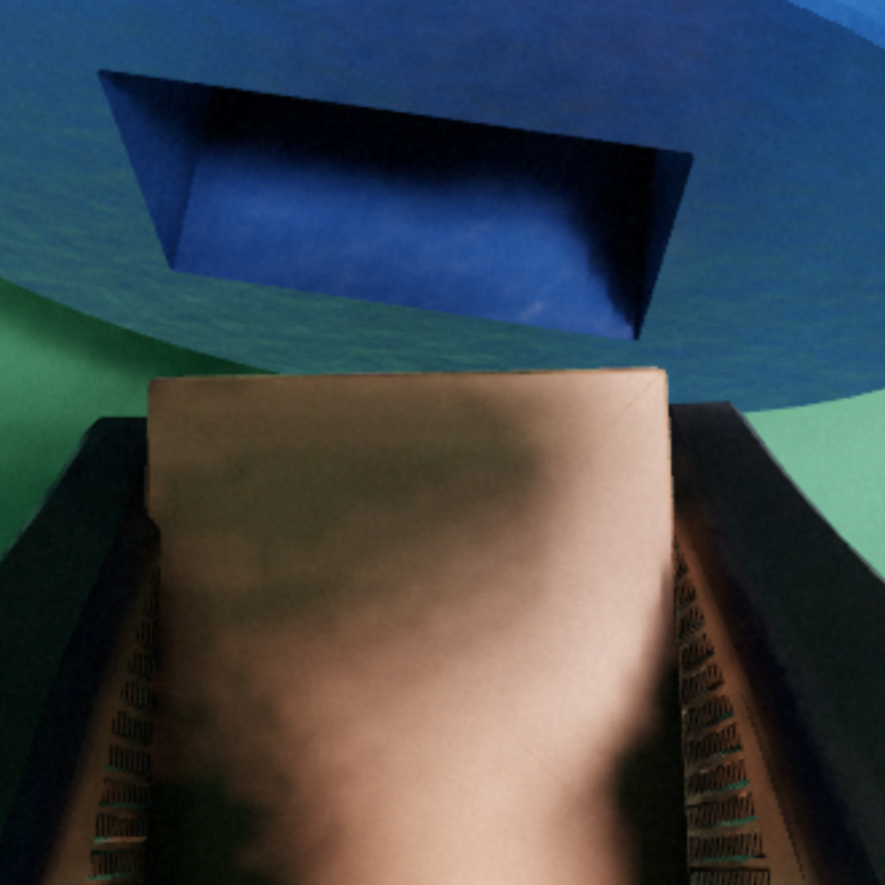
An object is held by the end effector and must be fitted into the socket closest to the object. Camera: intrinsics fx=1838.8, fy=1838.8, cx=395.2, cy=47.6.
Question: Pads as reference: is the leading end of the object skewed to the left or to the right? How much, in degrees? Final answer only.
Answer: 0°
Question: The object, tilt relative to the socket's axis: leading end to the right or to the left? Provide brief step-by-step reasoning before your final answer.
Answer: Leading end at [412, 378]
20 mm back along its center line: [418, 693]
If it were straight, that would be at [361, 689]
The difference has a component of 60.0 px to the right
At about 15.87 px/mm, that's 60.0 / 15.87 = 3.8 mm
Its back end leans asin(3.8 / 20) = 11° that way, so its leading end points to the left
=> left
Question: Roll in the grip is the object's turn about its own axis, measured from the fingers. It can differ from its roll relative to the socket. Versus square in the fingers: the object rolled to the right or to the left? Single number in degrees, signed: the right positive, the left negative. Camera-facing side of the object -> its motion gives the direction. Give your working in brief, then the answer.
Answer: Across its leading end, its midline runs from [183, 382] to [643, 373]
Square in the fingers, that would run from [183, 382] to [643, 374]
So it's rolled about 1° to the left
=> -1
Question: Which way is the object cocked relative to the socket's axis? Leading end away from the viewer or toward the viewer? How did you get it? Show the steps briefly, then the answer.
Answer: If it were straight, the object would be seen about 73° from end-on
It's seen about 89° from end-on
Its back end leans 89 - 73 = 16° away from the viewer, so its leading end points toward the viewer
=> toward
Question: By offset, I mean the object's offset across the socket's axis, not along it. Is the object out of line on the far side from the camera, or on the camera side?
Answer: On the far side from the camera, 1.6 mm.
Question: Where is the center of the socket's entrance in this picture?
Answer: [396, 220]
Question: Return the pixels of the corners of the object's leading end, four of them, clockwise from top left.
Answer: [146, 377], [667, 367], [625, 379], [213, 387]
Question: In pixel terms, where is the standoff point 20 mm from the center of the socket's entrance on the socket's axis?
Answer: [345, 510]
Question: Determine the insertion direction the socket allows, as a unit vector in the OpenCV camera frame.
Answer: [0.16, -0.88, 0.45]
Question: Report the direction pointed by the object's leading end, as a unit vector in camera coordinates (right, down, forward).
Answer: [-0.02, -0.98, 0.20]
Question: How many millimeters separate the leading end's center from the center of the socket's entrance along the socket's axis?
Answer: 10.3 mm
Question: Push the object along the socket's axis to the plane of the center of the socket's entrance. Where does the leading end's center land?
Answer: [436, 235]
